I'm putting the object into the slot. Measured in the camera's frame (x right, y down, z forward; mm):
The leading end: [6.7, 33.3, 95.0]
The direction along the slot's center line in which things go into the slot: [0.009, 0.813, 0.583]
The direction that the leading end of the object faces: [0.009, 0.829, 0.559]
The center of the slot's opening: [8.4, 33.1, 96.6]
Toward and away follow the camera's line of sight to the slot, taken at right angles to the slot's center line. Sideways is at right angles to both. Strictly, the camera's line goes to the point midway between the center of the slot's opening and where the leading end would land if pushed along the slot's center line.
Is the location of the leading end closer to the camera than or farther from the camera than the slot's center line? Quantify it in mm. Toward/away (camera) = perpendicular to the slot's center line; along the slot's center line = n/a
1.6 mm closer
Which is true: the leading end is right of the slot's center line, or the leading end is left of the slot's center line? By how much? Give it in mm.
1.6 mm left
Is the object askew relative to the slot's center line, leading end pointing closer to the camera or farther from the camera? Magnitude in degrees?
2° closer
